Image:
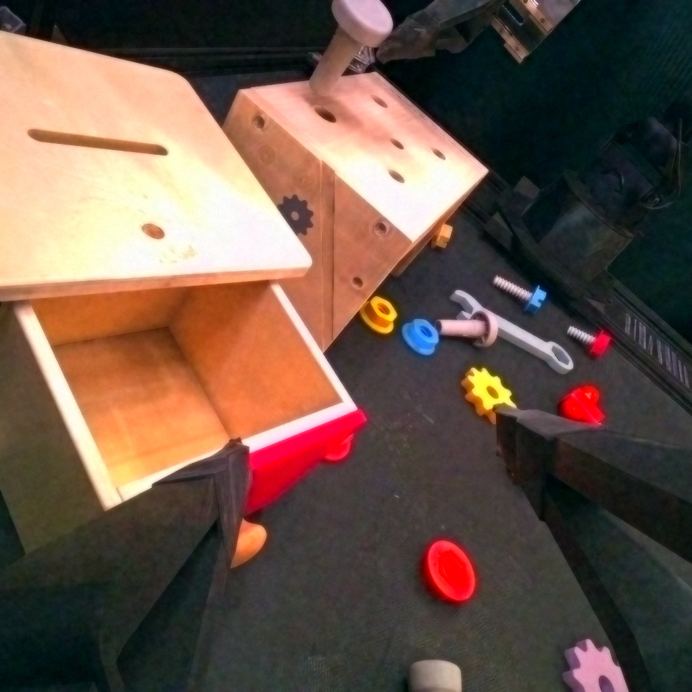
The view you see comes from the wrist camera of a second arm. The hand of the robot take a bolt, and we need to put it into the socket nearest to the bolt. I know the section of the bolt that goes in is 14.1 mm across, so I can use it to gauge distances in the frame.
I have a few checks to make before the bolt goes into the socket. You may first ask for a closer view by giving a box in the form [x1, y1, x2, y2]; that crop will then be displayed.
[240, 0, 410, 170]
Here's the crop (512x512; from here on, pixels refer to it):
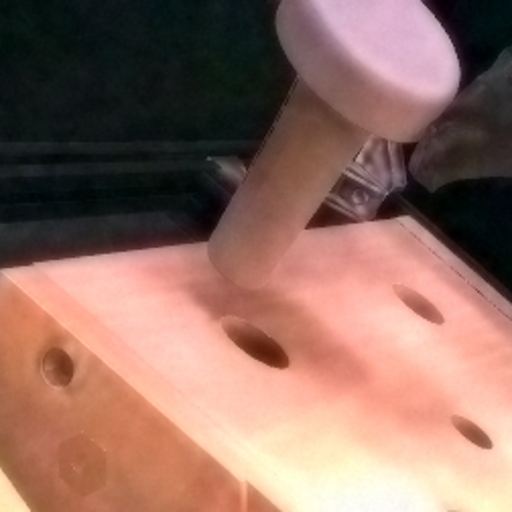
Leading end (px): [236, 263]
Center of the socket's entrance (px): [255, 342]
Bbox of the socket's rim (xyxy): [220, 316, 289, 368]
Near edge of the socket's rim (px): [248, 355]
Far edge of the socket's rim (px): [261, 330]
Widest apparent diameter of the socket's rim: 82 px
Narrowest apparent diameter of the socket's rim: 28 px
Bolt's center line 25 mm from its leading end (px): [298, 163]
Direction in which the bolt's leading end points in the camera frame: [-0.51, 0.41, 0.76]
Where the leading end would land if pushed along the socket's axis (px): [209, 311]

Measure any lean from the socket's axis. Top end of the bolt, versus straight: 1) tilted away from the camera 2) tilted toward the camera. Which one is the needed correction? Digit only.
1
